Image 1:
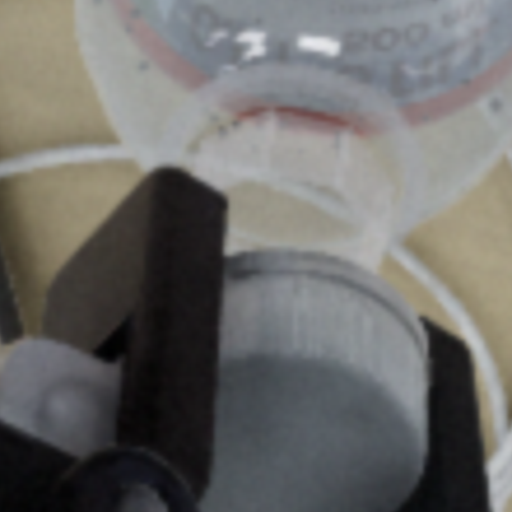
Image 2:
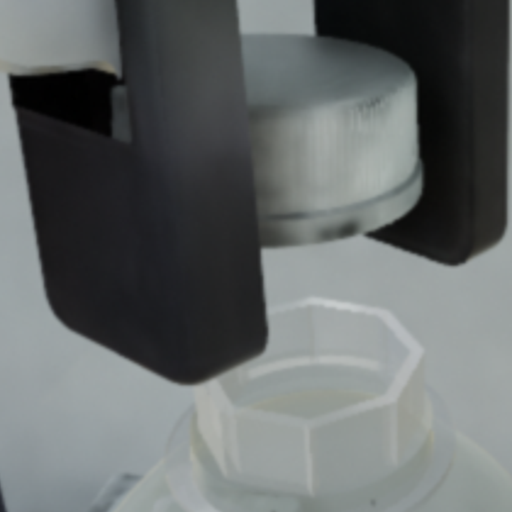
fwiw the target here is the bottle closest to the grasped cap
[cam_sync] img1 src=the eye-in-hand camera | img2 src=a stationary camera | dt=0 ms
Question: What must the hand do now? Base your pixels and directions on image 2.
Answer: Swing the grasped cap's back end 4.9° towards the camera, pivoting on its leading end. Move the grasped cap 3 mm right and 3 mm towards the camera. Then guide it straight on.
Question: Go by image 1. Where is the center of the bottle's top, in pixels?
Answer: [280, 245]
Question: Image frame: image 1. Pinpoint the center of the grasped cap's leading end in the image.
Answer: [280, 357]
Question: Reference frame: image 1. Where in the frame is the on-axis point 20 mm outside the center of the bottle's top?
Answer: [256, 393]
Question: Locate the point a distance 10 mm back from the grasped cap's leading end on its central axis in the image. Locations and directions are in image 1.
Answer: [277, 441]
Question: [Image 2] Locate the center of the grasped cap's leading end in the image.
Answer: [272, 188]
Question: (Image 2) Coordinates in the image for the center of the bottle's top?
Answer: [310, 357]
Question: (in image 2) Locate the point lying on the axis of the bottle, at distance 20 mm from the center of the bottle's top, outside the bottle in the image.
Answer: [300, 183]
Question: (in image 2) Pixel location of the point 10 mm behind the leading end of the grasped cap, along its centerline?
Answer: [267, 88]
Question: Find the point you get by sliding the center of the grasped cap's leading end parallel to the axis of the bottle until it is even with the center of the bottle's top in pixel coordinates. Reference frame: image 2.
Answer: [283, 343]
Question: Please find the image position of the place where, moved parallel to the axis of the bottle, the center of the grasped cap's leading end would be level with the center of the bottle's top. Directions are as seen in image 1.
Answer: [300, 224]
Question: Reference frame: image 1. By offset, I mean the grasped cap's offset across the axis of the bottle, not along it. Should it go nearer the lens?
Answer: No
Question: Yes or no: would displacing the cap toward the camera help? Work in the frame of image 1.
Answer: No
